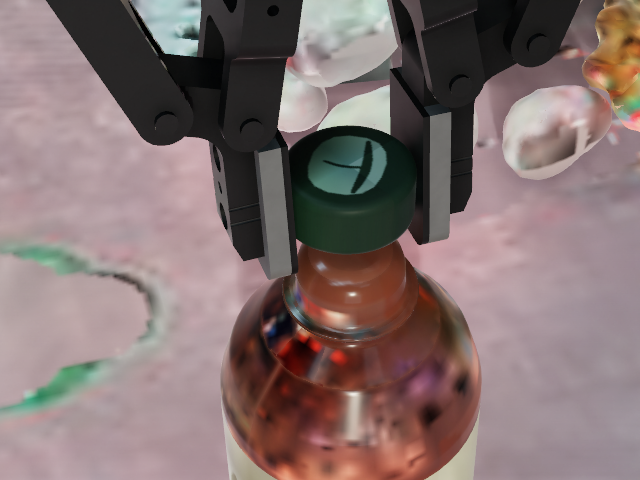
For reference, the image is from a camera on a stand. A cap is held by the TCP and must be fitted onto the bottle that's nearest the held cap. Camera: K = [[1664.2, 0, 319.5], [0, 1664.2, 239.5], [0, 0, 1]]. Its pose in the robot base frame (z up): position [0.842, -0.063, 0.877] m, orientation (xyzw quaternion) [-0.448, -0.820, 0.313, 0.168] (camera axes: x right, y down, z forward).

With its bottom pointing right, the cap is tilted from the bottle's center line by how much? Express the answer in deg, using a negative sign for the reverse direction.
0

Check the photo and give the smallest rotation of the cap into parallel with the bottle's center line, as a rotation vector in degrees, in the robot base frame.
[-1, 2, 0]

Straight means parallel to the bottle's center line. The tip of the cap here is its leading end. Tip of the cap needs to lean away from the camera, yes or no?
Yes

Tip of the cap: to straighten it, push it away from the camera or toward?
Away

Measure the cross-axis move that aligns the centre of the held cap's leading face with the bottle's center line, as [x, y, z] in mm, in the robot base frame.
[3.6, 3.6, 0.0]

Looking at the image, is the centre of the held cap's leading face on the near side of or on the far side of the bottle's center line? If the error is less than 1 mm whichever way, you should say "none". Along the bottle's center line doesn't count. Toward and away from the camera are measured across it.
far side

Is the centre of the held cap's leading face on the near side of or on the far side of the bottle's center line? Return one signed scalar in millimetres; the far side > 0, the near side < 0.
5.0

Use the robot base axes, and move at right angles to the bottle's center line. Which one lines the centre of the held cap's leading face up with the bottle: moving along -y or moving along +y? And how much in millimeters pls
+y, 3.6 mm

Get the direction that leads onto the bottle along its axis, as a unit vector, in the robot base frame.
[0.00, 0.00, -1.00]

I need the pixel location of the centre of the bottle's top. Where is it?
(351, 248)

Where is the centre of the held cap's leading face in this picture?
(346, 212)

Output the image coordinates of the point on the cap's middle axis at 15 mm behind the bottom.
(346, 165)

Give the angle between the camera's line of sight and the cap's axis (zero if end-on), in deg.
45°

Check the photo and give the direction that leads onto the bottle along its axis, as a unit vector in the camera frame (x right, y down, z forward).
[0.00, 0.66, 0.75]

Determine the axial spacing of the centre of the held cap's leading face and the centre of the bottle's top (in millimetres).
6.8 mm

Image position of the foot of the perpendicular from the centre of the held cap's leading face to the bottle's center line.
(351, 228)

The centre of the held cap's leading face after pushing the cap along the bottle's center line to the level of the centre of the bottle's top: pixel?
(346, 232)
